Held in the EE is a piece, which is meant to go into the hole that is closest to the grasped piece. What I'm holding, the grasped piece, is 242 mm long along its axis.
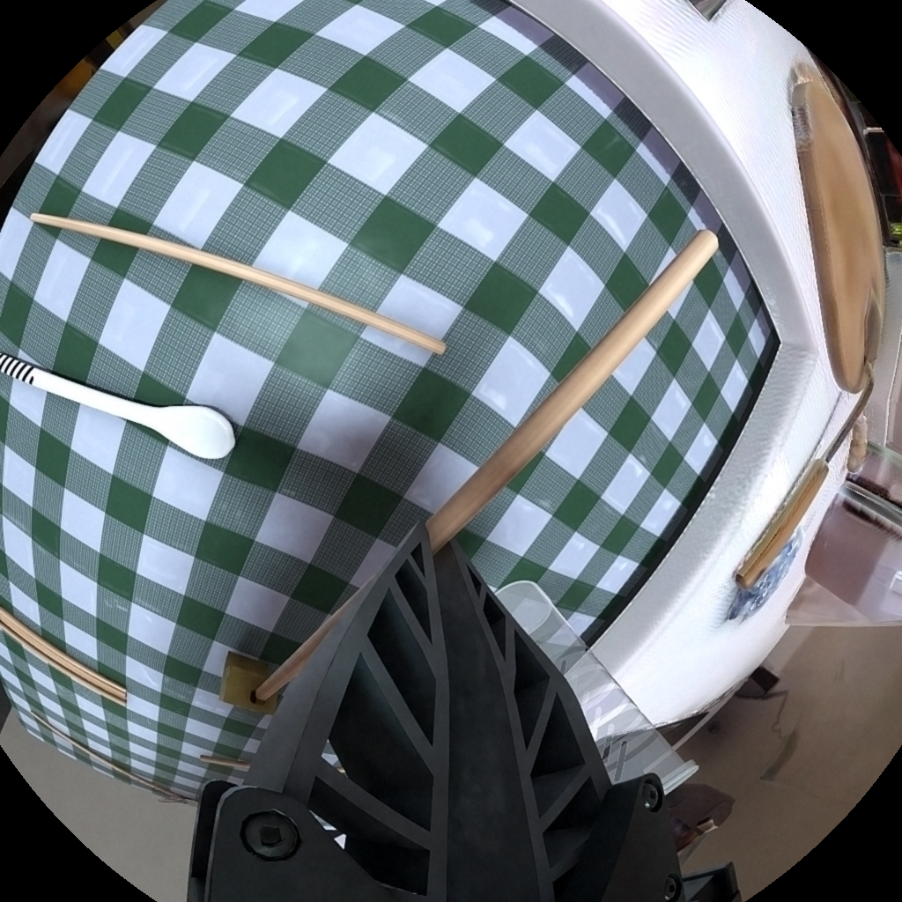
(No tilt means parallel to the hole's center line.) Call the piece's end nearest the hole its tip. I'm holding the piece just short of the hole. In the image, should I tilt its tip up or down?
Up
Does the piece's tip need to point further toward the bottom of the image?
No
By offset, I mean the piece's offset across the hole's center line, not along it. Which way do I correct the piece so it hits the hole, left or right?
left
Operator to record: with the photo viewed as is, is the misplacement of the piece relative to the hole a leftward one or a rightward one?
Rightward
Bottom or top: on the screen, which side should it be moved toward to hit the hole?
bottom
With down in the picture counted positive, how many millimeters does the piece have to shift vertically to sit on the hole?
1.5 mm
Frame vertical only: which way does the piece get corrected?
Toward the bottom
